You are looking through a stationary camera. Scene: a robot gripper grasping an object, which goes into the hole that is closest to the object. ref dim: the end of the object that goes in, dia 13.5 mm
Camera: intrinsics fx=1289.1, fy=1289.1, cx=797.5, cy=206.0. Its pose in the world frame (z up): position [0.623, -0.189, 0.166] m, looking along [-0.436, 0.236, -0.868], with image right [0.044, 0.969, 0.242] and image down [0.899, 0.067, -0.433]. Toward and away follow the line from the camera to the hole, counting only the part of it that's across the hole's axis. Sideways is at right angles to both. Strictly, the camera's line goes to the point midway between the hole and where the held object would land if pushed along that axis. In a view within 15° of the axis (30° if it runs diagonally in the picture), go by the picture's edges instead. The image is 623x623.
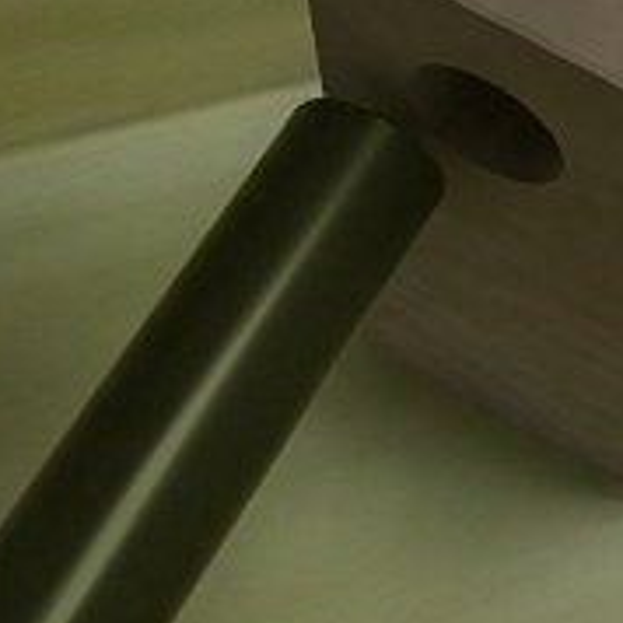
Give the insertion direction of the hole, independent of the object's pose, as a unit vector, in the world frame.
[-0.89, 0.45, 0.00]
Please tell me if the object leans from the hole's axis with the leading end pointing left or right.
left
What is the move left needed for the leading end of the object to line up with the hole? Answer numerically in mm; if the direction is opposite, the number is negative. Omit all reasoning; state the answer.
-6.0
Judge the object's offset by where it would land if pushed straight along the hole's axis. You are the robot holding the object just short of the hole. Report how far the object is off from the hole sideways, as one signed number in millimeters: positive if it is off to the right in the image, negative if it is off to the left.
-6.0 mm
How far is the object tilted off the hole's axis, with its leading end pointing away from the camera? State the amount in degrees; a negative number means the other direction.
5
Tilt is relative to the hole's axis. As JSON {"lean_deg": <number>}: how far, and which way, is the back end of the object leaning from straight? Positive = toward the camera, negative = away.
{"lean_deg": 5}
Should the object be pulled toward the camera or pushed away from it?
pulled
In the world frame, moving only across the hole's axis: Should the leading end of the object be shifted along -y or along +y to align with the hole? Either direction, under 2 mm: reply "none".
+y
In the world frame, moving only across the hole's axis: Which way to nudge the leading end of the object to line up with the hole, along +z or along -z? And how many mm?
+z, 6.6 mm
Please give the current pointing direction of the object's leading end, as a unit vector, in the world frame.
[-0.92, 0.38, -0.06]
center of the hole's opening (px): x=484, y=126
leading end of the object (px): x=374, y=148
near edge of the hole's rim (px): x=510, y=94
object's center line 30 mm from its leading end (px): x=161, y=471
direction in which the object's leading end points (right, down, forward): [0.31, -0.78, 0.55]
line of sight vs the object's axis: 63°
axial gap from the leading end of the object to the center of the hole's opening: 3.2 mm
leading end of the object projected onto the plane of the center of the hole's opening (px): x=395, y=119
